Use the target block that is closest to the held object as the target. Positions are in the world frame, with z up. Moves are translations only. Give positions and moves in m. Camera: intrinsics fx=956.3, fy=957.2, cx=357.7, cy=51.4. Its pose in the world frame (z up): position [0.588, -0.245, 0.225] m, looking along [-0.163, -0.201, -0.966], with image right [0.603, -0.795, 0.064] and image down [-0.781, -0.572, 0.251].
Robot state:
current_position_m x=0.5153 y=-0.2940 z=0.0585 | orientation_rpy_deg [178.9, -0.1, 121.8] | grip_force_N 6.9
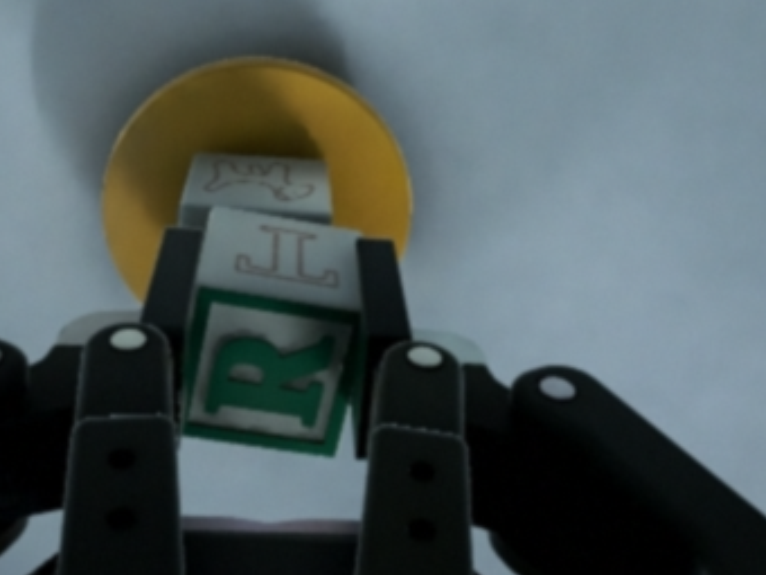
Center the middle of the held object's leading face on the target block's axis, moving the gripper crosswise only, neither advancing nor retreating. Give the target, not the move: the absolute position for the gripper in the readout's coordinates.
x=0.5133 y=-0.2900 z=0.0585
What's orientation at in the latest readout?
[178.9, -0.1, 121.8]
